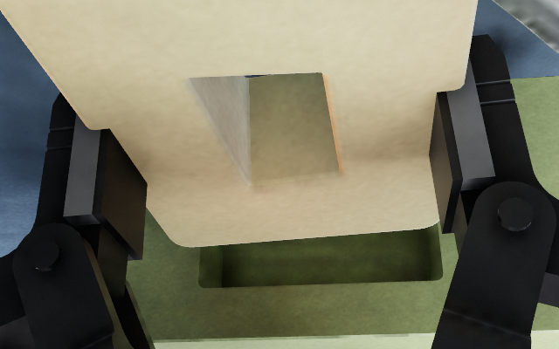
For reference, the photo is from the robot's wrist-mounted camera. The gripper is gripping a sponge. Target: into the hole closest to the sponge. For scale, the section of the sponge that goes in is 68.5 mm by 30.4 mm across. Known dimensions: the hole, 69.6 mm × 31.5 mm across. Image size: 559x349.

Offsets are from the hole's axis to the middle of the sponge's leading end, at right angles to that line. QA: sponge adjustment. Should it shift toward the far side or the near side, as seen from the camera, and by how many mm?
Near side, 3.2 mm
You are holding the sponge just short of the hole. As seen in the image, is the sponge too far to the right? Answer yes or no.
No
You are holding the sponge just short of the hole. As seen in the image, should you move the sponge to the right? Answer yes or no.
Yes
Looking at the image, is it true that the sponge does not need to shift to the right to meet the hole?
No
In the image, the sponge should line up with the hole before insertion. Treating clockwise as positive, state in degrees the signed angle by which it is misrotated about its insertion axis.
-3°
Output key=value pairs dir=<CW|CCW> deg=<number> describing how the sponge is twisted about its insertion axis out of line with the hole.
dir=CCW deg=3
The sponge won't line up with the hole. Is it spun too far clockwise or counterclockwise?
It's spun 3° too far counterclockwise.
